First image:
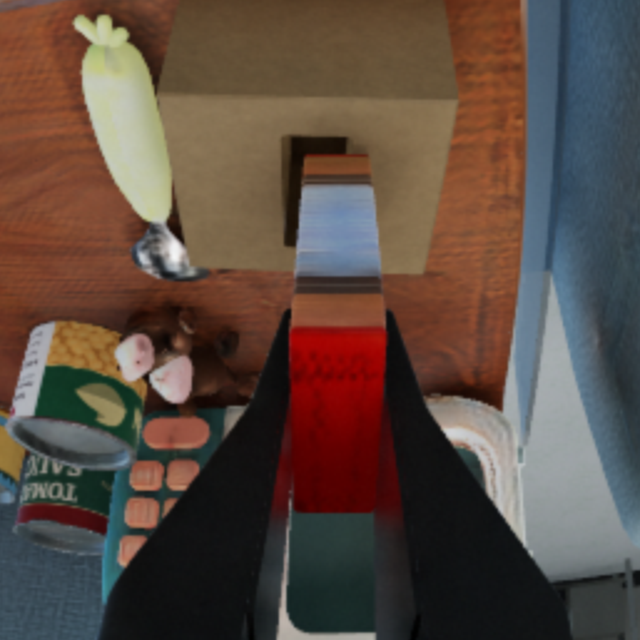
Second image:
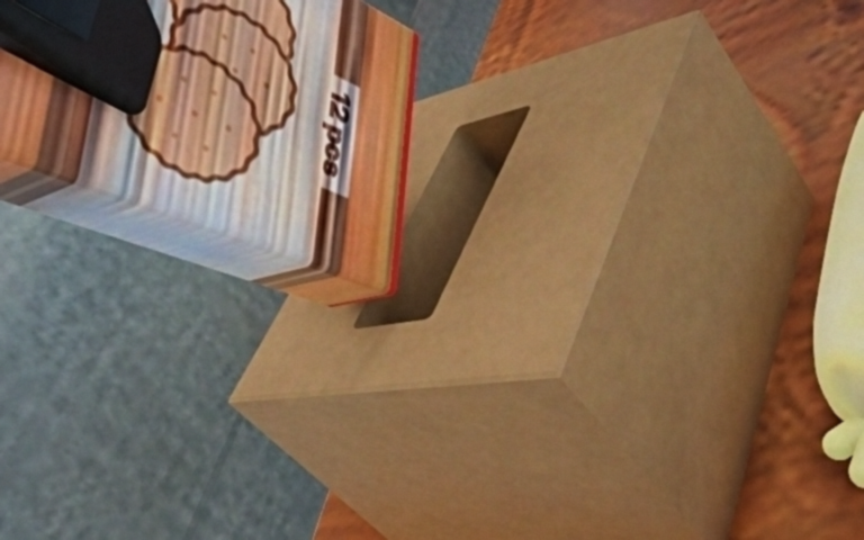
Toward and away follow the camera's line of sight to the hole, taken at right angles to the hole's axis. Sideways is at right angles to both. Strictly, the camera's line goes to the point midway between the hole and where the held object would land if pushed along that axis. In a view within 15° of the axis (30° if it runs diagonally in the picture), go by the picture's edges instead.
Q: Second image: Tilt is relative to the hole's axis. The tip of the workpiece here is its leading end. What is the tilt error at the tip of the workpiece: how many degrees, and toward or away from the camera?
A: 16.3° away from the camera

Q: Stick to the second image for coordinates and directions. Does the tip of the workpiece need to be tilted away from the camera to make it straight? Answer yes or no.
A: no

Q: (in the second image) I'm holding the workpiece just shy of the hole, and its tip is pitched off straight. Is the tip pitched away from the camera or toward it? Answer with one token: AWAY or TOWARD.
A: AWAY

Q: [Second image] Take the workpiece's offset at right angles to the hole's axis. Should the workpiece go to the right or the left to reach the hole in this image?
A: The right

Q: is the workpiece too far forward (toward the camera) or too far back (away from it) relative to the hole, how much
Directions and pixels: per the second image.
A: too far back, 4.4 mm

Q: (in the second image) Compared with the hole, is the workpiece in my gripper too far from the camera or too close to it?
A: It's too far from the camera.

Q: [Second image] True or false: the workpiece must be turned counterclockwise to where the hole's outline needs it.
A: False

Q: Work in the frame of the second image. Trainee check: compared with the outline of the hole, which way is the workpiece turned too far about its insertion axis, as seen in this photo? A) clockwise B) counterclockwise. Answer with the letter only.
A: B

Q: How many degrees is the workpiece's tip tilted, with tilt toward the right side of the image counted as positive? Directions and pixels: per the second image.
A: 18.5°

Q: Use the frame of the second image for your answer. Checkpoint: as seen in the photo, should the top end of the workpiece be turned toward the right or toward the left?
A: right
